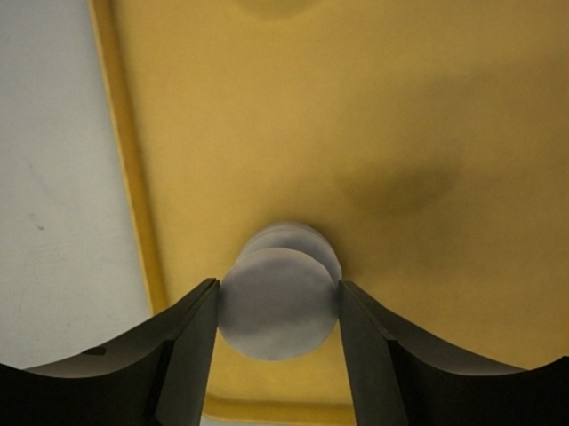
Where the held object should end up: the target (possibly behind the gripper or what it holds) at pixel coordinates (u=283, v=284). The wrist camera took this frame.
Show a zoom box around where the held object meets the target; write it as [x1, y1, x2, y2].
[140, 170, 390, 420]
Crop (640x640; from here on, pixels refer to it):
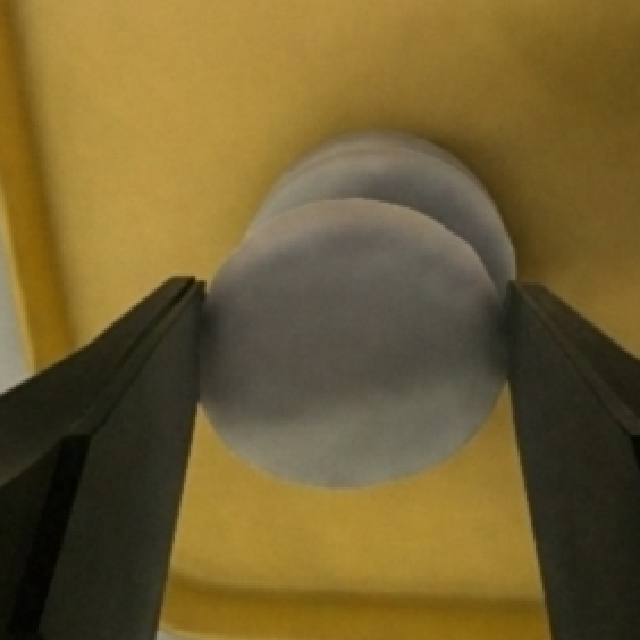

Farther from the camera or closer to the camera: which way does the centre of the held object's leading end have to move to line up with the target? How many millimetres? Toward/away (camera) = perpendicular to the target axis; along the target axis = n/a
Farther, 0.4 mm

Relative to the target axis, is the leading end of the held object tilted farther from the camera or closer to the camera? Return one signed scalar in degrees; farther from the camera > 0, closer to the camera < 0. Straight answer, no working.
-4

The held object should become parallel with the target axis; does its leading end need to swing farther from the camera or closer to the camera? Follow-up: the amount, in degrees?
Farther, 4°

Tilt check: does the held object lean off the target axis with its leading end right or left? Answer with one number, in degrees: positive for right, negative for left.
-14

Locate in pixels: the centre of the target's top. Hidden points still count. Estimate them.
[368, 291]

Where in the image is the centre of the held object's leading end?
[350, 340]

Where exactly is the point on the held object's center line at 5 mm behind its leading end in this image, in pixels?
[351, 359]

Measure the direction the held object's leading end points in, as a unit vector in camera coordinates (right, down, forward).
[-0.06, -0.37, 0.93]

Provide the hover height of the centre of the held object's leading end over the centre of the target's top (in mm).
20.0 mm

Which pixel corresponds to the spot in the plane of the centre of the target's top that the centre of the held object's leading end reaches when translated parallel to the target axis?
[368, 289]

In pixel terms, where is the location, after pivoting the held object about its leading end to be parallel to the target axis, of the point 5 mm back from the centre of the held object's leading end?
[345, 355]
